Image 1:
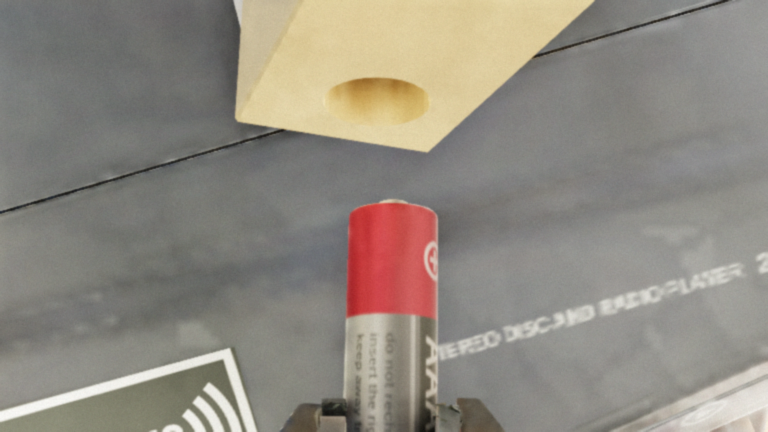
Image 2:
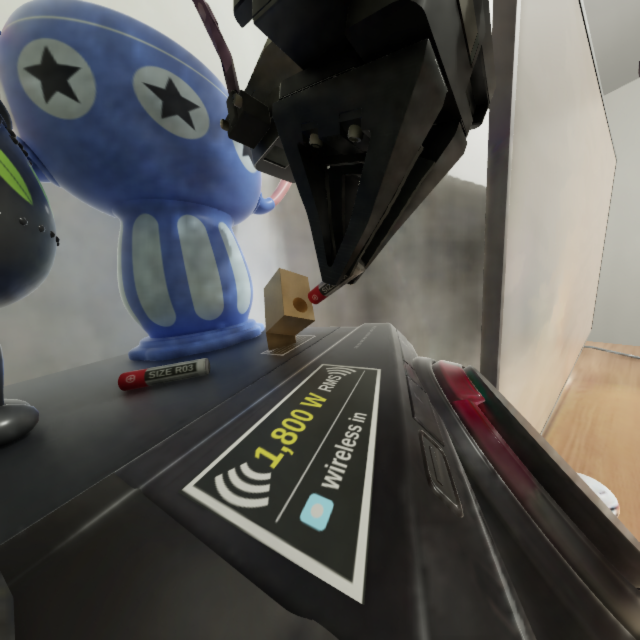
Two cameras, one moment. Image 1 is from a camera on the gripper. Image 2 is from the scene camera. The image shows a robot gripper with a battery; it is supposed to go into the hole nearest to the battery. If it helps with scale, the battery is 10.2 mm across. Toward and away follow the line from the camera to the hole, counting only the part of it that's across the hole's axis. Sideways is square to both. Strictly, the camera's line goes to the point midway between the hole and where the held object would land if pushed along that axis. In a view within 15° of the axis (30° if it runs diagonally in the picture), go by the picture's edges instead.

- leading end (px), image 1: (393, 203)
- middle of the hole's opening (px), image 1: (376, 103)
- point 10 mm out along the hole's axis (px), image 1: (376, 181)
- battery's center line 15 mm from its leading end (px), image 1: (391, 331)
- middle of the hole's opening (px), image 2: (300, 304)
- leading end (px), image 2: (312, 298)
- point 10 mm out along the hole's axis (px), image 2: (307, 298)
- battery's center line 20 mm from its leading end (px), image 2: (330, 284)
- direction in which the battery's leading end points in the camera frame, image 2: [-0.61, 0.37, 0.70]
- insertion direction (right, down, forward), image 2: [-0.59, 0.43, 0.68]
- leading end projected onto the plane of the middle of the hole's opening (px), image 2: (303, 306)
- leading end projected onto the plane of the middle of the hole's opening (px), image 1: (393, 110)

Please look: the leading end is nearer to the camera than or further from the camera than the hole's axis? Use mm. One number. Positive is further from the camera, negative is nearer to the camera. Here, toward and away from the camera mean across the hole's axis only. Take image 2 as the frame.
1.1

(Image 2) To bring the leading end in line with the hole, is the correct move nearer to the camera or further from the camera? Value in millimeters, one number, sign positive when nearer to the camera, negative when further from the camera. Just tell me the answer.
1.1

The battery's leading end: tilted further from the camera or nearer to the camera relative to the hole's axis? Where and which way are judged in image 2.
further

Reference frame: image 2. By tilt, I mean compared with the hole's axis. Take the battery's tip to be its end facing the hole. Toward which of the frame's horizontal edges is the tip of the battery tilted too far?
Toward the top edge

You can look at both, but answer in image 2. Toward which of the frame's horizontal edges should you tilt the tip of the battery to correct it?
Toward the bottom edge
